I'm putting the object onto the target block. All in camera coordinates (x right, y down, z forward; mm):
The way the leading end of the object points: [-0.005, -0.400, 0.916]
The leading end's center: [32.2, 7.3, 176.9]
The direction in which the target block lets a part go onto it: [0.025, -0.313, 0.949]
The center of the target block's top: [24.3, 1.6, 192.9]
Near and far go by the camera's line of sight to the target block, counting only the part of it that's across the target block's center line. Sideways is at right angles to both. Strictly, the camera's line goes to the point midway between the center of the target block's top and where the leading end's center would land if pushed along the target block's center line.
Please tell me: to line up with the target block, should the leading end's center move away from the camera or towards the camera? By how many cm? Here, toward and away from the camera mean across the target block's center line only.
0.34 cm towards
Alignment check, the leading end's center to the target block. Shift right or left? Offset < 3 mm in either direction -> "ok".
left
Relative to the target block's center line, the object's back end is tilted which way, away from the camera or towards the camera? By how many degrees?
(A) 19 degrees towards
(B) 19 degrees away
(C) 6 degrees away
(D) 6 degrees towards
C
